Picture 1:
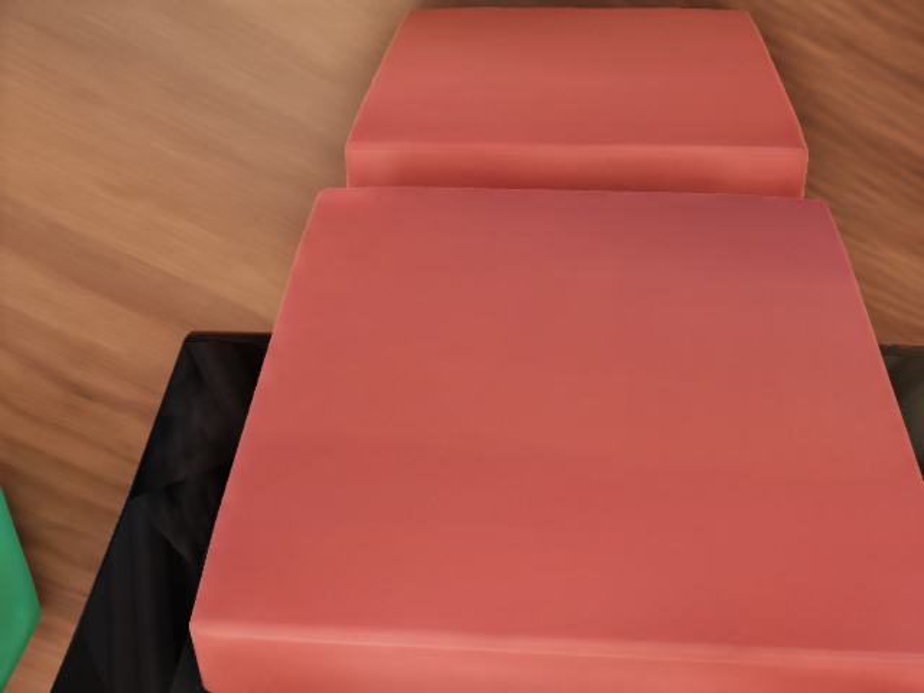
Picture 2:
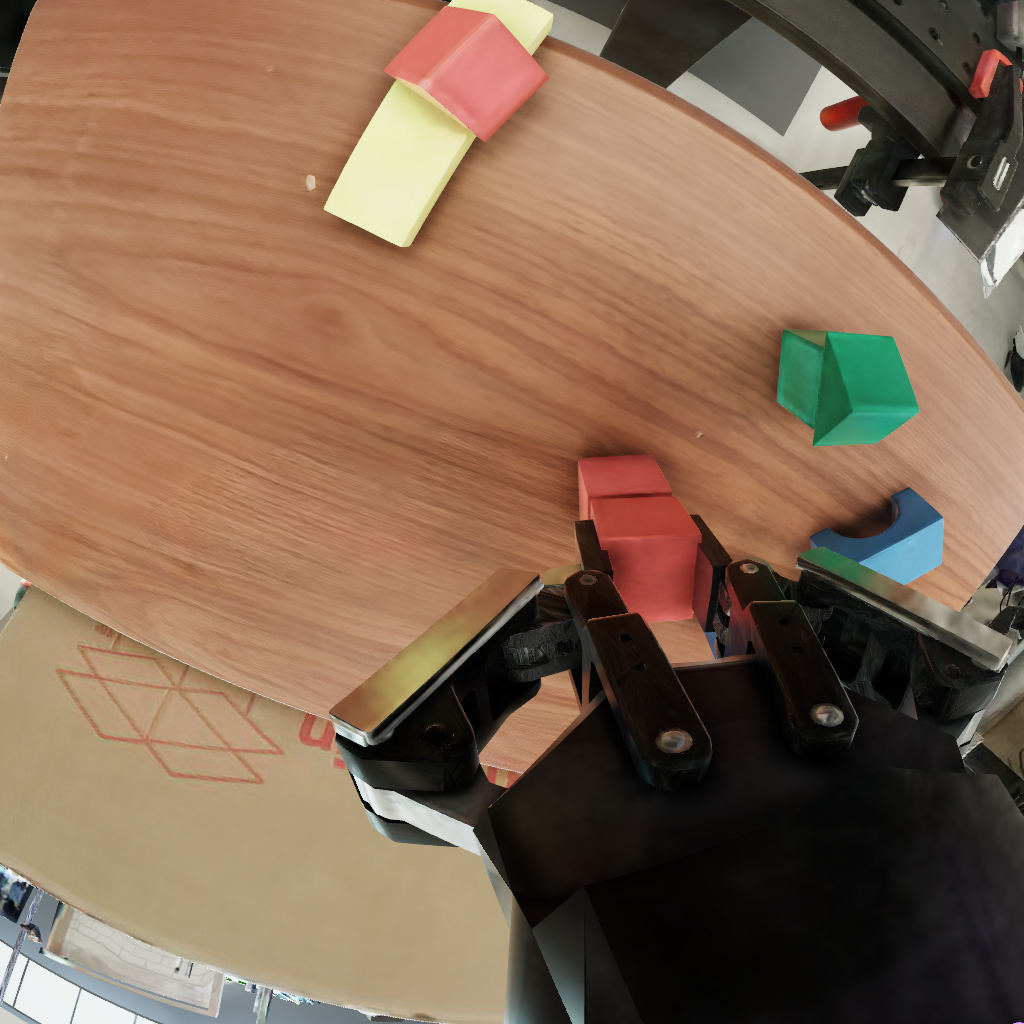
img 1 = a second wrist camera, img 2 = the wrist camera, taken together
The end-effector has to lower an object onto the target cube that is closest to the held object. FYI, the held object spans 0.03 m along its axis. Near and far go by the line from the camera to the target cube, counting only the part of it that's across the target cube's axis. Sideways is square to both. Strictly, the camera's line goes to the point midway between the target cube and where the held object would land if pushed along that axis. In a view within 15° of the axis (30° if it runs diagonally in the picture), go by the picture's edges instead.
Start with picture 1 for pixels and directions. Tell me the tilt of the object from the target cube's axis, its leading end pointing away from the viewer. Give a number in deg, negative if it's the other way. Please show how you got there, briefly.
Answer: If it were straight, the object would be seen about 35° from end-on
It's seen about 43° from end-on
Its back end leans 43 - 35 = 8° away from the viewer, so its leading end points toward the viewer
Final answer: -8
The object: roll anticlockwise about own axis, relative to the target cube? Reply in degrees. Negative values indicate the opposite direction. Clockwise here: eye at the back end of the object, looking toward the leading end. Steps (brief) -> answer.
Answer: Across its leading end, its midline runs from (337,361) to (782,377)
Matched to the target cube, that would run from (337,364) to (783,373)
So it's rolled about 1° clockwise
Final answer: -1
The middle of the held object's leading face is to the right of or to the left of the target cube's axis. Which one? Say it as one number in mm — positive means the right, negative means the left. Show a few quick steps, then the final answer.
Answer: Leading end at (557,369), target cube at (564,348)
Gap along the axis ≈ 2.9 mm
Pushed straight on, it lands at (558,344)
Its miss has a component of 6.9 px to the left
Scale that way ≈ 14.82 px/mm
Offset = 6.9 / 14.82 = 0.5 mm
Final answer: -0.5
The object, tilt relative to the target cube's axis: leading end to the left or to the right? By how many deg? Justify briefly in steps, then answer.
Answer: Leading end at (557,369)
20 mm back along its center line: (557,633)
If it were straight, that would be at (551,598)
The difference has a component of 7.3 px to the right
At about 19.64 px/mm, that's 7.3 / 19.64 = 0.4 mm
Its back end leans asin(0.4 / 20) = 1° that way, so its leading end points to the left
Final answer: 1° left
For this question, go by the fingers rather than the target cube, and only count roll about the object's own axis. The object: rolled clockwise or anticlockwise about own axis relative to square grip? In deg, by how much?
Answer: 0°
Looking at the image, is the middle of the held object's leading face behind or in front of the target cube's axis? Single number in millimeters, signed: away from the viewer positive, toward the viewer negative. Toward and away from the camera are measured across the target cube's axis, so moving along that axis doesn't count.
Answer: -0.3
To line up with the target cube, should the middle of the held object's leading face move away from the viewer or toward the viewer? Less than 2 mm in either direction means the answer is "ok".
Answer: ok
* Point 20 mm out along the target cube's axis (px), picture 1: (560,561)
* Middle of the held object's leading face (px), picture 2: (632,536)
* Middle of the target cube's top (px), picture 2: (629,531)
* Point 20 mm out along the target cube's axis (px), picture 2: (641,565)
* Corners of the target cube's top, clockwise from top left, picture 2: (587,496), (673,490), (666,563), (588,569)
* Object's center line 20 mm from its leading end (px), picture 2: (644,564)
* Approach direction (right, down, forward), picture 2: [0.00, -0.50, 0.86]
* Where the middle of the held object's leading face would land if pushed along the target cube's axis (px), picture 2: (630,532)
